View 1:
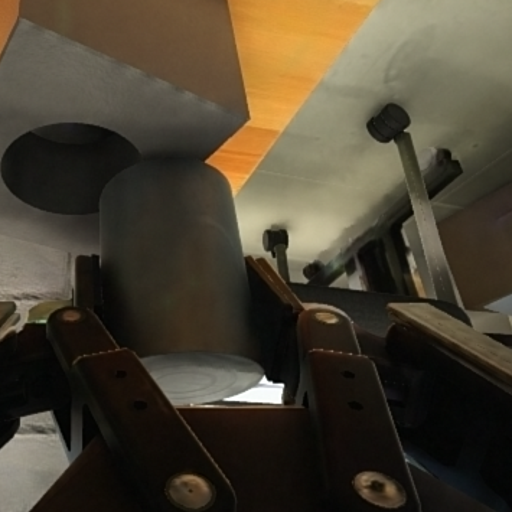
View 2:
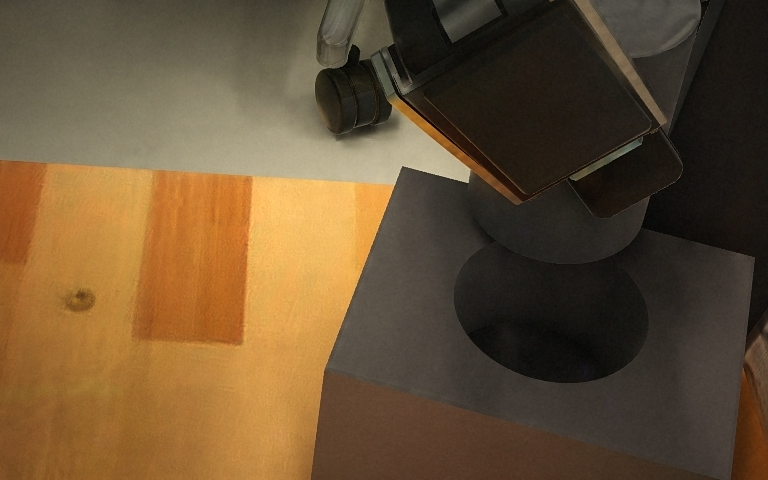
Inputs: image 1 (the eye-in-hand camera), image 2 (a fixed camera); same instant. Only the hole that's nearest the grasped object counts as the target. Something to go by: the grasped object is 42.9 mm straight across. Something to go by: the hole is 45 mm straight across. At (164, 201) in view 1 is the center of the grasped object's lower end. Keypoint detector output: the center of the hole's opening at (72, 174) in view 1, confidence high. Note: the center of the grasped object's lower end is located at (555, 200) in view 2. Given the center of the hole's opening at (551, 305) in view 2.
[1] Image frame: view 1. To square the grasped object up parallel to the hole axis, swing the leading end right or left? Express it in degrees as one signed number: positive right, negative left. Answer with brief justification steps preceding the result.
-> Leading end at (164, 201)
50 mm back along its center line: (178, 343)
If it were straight, that would be at (177, 346)
The difference has a component of 1.2 px right
At about 3.58 px/mm, that's 1.2 / 3.58 = 0.3 mm
Its back end leans asin(0.3 / 50) = 0° that way
Final answer: 0
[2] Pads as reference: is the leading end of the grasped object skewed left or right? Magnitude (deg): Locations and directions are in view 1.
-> 0 deg
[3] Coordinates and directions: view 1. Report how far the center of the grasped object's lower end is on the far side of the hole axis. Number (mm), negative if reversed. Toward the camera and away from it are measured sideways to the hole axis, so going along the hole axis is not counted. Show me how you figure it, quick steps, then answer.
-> View 1: leading end at (164, 201), hole at (72, 174)
View 2: leading end at (555, 200), hole at (551, 305)
Let g be the gap along the axis, d the offset away from view 1's camera, and s the offset to the right in view 1
s ≈ 29.0 mm
In view 1 it looks 8.3 mm out along the axis: 0.78 g + 0.62 d - 0.07 s = 8.3
In view 2 it looks -5.9 mm across the axis (right is positive): 0.83 d - 0.55 s = -5.9
Solving: g = 3.6 mm, d = 12.1 mm
Final answer: +12.1
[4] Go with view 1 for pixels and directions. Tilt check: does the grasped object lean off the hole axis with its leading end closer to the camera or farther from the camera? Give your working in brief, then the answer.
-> Leading end at (164, 201)
50 mm back along its center line: (178, 343)
If it were straight, that would be at (177, 346)
The difference has a component of 2.4 px closer to the camera
At about 1.3 px/mm, that's 2.4 / 1.3 = 1.8 mm
Its back end leans asin(1.8 / 50) = 2° that way, so its leading end points farther from the camera
Final answer: farther
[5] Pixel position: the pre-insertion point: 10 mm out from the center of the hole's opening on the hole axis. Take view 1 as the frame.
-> (72, 200)
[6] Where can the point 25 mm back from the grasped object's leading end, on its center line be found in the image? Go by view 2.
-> (572, 122)
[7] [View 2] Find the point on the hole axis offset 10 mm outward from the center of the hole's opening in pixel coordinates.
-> (559, 275)
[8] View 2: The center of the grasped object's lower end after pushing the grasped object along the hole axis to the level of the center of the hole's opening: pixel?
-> (552, 210)
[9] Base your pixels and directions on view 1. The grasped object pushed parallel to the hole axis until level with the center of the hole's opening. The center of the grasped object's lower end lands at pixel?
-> (164, 193)
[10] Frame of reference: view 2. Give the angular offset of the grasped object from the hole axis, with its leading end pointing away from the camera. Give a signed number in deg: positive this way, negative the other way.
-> +1
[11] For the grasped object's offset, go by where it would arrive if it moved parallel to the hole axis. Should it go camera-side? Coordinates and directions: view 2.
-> Yes.
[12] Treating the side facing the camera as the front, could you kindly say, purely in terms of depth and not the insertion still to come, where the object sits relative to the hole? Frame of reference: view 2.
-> Behind it
